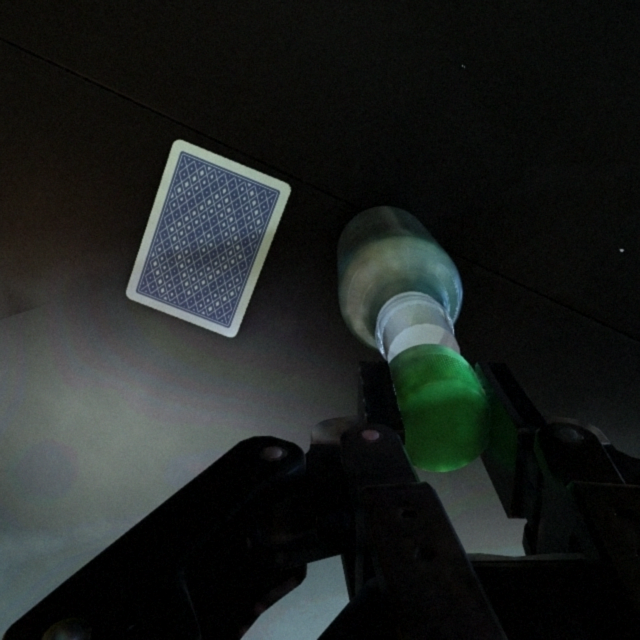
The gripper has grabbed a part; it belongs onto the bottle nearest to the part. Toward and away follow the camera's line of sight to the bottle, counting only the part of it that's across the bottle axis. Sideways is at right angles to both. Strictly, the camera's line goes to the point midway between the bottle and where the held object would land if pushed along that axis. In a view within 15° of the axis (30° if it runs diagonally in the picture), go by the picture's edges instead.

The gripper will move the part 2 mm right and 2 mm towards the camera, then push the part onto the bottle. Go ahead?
Not yet. Tilt the part's back end 3° towards the camera, pivoting on its leading end. Then make that move, and push it straight on.
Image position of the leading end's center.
(426, 386)
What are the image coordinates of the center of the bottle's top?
(423, 358)
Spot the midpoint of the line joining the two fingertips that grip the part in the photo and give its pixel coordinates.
(429, 396)
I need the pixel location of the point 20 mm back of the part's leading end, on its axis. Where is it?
(439, 422)
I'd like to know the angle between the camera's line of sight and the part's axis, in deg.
27°
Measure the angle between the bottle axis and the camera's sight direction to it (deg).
22°
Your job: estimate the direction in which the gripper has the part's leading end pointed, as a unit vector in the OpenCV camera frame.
[-0.01, -0.33, 0.94]
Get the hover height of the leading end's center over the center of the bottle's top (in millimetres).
14 mm
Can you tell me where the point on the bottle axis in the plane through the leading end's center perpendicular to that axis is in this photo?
(430, 376)
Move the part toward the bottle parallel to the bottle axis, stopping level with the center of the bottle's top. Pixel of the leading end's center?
(420, 367)
